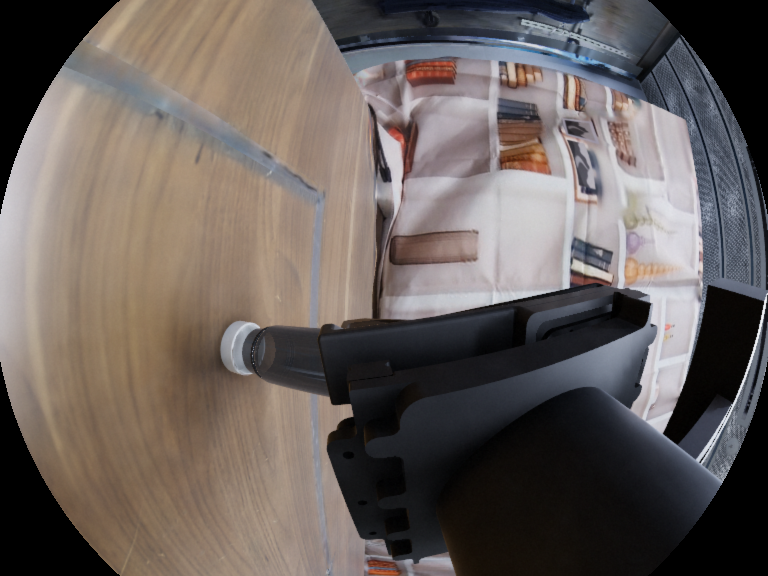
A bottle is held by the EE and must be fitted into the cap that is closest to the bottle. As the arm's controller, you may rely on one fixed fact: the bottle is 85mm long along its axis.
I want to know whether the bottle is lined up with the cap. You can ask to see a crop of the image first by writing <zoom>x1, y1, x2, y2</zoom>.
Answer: <zoom>190, 280, 350, 440</zoom>
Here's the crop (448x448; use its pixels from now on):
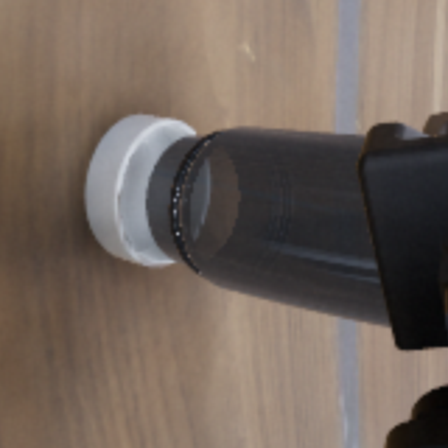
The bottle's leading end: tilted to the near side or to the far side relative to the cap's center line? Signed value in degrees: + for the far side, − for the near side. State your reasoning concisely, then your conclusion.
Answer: If it were straight, the bottle would be seen about 53° from end-on
It's seen about 43° from end-on
Its rear end leans 53 - 43 = 10° to the near side, so its leading end points to the far side
Answer: 10
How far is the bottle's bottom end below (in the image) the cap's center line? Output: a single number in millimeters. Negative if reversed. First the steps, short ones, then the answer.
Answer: Leading end at (195, 200), cap at (167, 194)
Gap along the axis ≈ 8.5 mm
Pushed straight in, it lands at (167, 193)
Its miss has a component of 1.0 px toward the top of the picture
Scale that way ≈ 4.2 px/mm
Offset = 1.0 / 4.2 = 0.2 mm
Answer: -0.2
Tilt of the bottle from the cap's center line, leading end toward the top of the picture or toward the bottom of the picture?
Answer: Down
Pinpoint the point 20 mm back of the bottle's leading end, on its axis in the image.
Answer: (257, 211)
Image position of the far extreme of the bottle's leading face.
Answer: (238, 209)
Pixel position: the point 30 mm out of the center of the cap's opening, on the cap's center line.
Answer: (271, 217)
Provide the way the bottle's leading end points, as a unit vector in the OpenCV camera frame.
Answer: [-0.93, 0.02, 0.36]
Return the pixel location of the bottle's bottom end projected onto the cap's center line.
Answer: (194, 201)
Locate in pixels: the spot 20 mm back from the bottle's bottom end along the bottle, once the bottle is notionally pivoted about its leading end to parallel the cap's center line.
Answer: (266, 215)
